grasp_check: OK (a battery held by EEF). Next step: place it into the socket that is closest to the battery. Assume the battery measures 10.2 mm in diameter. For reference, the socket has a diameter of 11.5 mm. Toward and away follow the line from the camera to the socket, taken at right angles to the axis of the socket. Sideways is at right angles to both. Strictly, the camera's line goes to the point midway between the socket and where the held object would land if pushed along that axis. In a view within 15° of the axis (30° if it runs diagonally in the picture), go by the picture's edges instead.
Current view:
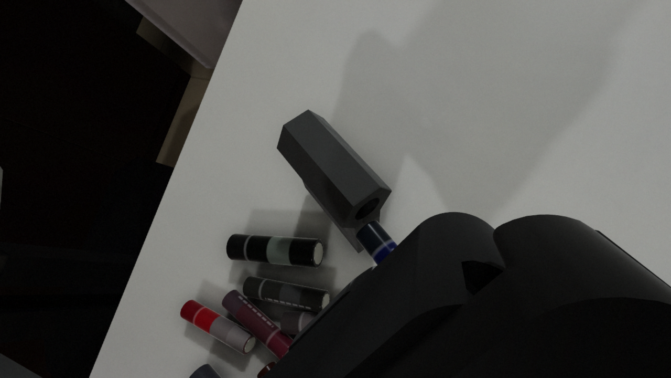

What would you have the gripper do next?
Shift the battery 5.2 mm right and 4.6 mm to the near side. Then guide it straight in.
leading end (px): (364, 227)
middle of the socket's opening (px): (367, 209)
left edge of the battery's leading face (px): (354, 235)
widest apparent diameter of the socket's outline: 31 px
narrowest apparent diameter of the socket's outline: 10 px
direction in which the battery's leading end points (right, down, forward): [-0.58, -0.70, 0.42]
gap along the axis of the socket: 3.1 mm
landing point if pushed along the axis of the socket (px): (359, 221)
